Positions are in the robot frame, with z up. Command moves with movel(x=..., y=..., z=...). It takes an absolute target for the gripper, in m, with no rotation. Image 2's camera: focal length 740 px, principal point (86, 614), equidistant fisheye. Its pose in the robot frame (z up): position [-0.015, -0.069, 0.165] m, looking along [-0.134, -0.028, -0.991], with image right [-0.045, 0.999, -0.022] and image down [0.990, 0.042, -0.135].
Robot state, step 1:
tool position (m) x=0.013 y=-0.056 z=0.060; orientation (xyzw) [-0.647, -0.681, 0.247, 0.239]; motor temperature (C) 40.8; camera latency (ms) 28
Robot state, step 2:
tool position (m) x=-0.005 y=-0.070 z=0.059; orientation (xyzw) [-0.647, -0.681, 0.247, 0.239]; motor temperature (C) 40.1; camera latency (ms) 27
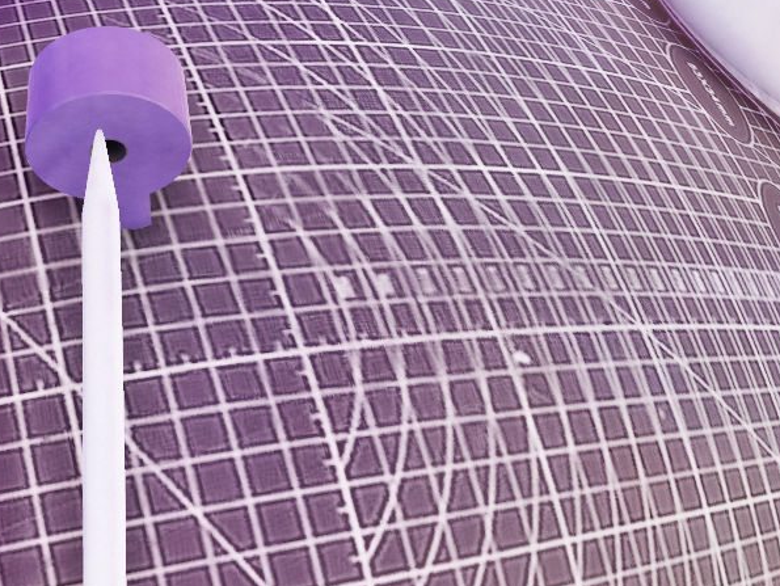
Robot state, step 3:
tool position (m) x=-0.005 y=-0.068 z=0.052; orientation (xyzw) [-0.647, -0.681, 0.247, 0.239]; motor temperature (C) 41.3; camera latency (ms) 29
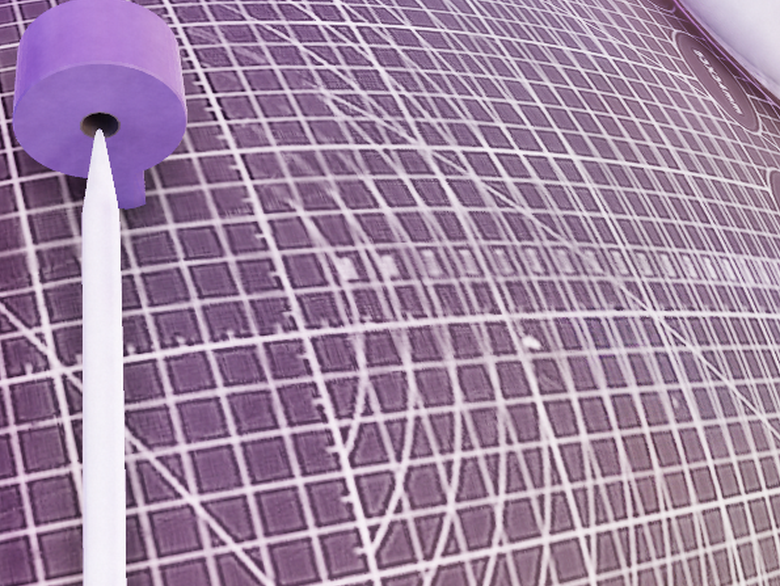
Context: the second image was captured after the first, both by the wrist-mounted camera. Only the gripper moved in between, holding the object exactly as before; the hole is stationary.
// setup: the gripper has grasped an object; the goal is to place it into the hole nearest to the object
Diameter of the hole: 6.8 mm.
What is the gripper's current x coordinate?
-0.005
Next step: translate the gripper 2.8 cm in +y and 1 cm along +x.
movel(x=0.005, y=-0.040, z=0.052)
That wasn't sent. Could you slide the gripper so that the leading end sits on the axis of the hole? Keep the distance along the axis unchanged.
movel(x=-0.005, y=-0.068, z=0.050)
